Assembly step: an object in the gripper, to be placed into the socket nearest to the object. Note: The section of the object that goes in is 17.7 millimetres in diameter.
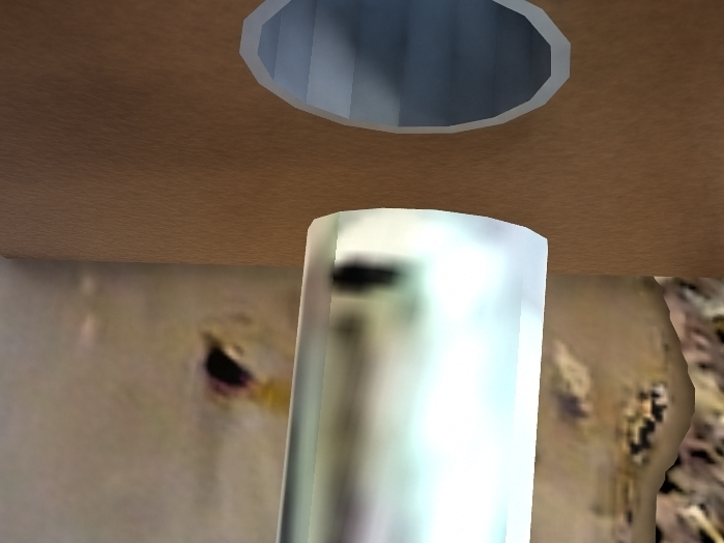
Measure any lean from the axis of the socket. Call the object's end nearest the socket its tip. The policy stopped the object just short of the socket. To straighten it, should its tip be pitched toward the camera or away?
Its tip should be pitched away from the camera.

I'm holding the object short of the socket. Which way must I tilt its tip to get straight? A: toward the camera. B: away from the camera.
B

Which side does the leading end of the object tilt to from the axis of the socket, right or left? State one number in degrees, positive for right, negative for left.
0.4

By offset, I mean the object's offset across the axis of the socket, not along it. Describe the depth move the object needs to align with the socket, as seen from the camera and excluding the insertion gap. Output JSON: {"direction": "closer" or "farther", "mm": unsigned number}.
{"direction": "closer", "mm": 8.1}
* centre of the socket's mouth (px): (403, 64)
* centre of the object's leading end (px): (427, 239)
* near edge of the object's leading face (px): (432, 209)
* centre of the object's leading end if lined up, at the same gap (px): (392, 198)
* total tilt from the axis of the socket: 5.3°
